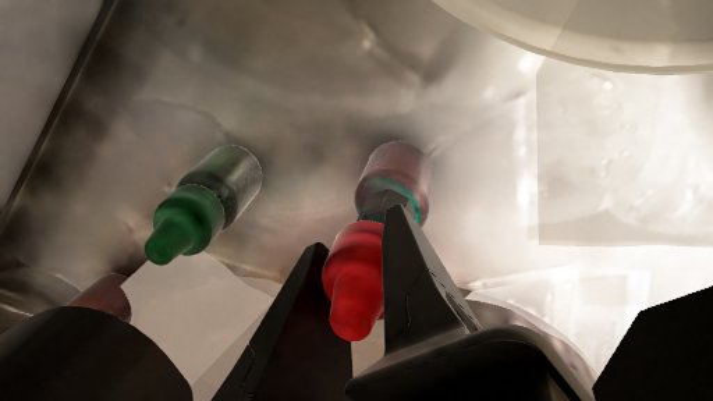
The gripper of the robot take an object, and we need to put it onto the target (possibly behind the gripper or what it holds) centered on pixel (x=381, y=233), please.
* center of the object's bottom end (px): [372, 255]
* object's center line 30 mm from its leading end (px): [347, 318]
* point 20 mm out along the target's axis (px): [368, 266]
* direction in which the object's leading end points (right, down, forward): [0.21, -0.39, 0.90]
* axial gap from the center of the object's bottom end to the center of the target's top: 17.3 mm
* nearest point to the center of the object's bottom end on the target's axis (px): [370, 261]
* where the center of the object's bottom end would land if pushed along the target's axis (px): [383, 227]
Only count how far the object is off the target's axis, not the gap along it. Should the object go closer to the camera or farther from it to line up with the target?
Farther
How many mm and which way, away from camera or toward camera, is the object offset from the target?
2.0 mm toward the camera.
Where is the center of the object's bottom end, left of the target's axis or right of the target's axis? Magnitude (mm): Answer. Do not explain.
right, 0.1 mm
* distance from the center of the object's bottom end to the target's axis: 2.0 mm
